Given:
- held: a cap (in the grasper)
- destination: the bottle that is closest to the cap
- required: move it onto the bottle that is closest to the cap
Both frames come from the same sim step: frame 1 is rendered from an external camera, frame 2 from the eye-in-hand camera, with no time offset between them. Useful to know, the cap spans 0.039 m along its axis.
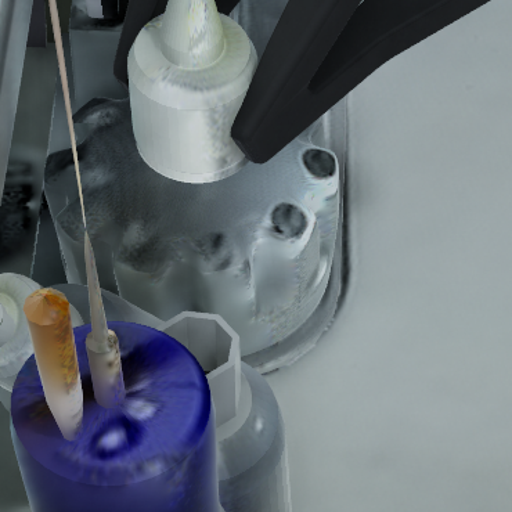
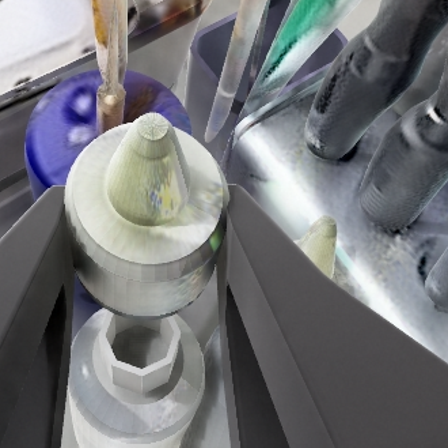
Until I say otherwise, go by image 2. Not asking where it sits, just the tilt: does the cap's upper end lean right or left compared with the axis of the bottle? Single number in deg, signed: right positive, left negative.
0
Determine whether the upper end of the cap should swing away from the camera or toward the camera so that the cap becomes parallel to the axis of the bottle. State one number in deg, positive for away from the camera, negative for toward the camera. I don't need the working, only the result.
1
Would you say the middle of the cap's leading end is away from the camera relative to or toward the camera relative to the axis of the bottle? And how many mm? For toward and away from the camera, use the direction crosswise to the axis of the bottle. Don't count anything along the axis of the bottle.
Toward, 3.7 mm
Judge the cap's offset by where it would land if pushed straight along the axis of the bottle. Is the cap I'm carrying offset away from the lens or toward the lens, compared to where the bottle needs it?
It's offset toward the lens.
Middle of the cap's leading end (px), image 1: (197, 135)
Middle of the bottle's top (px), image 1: (195, 345)
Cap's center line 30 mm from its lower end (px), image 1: (194, 12)
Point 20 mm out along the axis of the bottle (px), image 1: (192, 284)
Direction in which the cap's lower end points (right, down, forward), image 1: [-0.07, 0.61, 0.79]
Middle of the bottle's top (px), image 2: (139, 334)
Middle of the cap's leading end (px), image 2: (142, 249)
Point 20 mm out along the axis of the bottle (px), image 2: (140, 305)
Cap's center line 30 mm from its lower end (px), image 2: (144, 159)
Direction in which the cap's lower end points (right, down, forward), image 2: [0.02, 0.50, 0.86]
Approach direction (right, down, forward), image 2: [0.01, 0.52, 0.86]
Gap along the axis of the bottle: 59.1 mm
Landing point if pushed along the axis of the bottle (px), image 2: (139, 351)
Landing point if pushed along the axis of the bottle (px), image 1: (206, 333)
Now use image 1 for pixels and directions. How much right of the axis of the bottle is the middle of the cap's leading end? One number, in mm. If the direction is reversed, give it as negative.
2.3
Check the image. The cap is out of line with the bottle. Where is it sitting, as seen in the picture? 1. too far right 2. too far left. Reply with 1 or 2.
1
